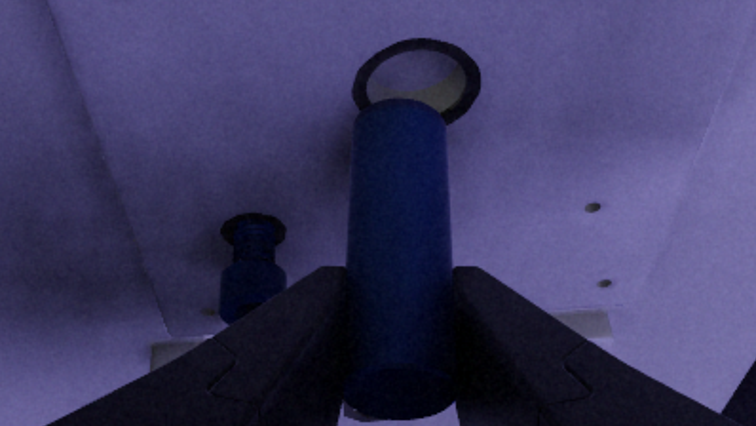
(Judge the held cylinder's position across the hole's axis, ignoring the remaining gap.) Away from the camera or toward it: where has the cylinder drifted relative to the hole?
Away from it

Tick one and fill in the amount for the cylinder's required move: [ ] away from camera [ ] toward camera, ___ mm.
Toward camera, 4.7 mm

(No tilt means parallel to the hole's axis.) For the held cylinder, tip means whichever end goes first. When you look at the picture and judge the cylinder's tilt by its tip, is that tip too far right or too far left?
The tip is too far right.

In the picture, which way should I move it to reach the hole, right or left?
right

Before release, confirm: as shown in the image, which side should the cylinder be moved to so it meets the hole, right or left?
Right
